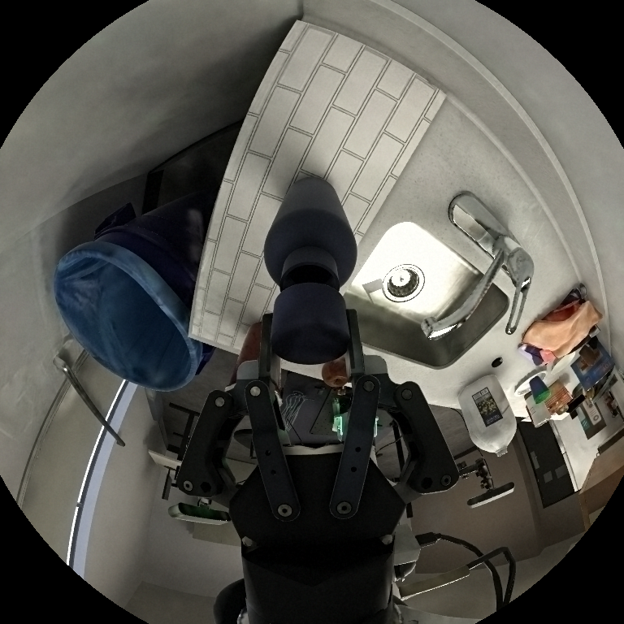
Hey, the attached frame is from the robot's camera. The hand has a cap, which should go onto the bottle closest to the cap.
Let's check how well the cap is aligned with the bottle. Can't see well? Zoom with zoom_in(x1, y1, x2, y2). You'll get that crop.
zoom_in(230, 230, 390, 390)
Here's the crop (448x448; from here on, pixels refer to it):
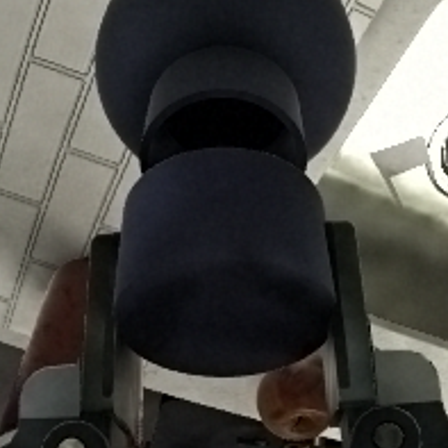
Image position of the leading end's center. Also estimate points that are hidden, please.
(223, 217)
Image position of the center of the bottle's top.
(223, 163)
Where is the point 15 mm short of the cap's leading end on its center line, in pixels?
(224, 275)
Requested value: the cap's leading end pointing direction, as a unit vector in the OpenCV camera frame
[-0.02, -0.77, 0.64]
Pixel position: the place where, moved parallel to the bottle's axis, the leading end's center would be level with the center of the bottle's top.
(224, 189)
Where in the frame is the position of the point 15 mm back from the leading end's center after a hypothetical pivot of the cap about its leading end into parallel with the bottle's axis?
(222, 265)
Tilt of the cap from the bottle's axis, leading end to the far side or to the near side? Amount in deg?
11 deg to the near side
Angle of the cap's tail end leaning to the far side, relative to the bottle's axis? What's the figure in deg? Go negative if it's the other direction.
+11
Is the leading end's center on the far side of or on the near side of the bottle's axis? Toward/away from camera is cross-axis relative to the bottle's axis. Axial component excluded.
Far side
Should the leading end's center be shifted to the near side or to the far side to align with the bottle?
Near side
